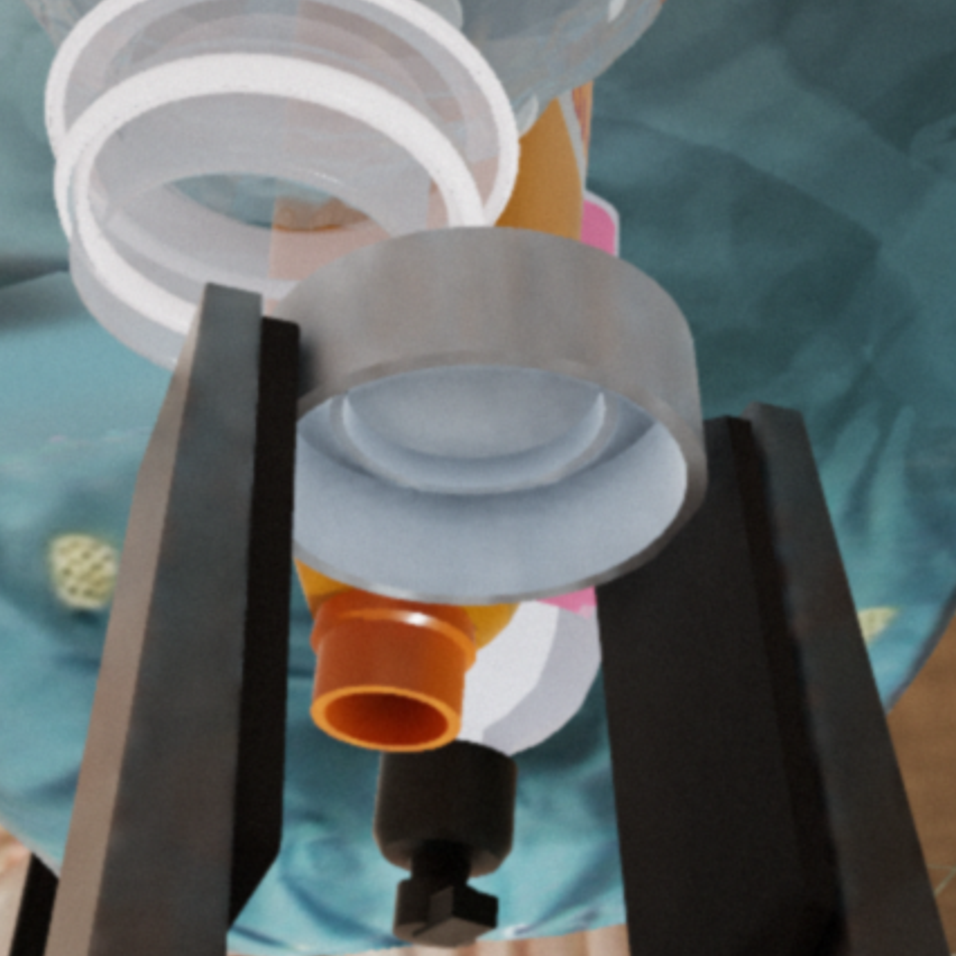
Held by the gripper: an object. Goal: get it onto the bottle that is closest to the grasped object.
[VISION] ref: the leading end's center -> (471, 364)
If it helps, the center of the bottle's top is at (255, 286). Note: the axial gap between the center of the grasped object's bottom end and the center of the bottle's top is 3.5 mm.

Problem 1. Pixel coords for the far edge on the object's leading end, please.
(446, 483)

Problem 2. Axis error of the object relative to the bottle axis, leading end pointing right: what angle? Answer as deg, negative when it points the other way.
-4

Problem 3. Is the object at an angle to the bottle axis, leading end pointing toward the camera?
no

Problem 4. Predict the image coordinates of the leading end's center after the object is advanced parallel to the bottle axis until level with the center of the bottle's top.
(474, 328)

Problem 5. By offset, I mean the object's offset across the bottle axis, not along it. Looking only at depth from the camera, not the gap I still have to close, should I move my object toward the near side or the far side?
Toward the near side.

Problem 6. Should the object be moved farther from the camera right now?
No

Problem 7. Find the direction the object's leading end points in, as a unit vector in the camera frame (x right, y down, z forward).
[0.05, -0.82, 0.57]

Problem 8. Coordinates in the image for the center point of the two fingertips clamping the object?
(459, 453)

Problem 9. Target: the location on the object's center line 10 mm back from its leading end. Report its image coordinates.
(473, 469)

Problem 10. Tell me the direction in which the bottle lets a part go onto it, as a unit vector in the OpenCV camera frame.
[0.12, -0.83, 0.55]
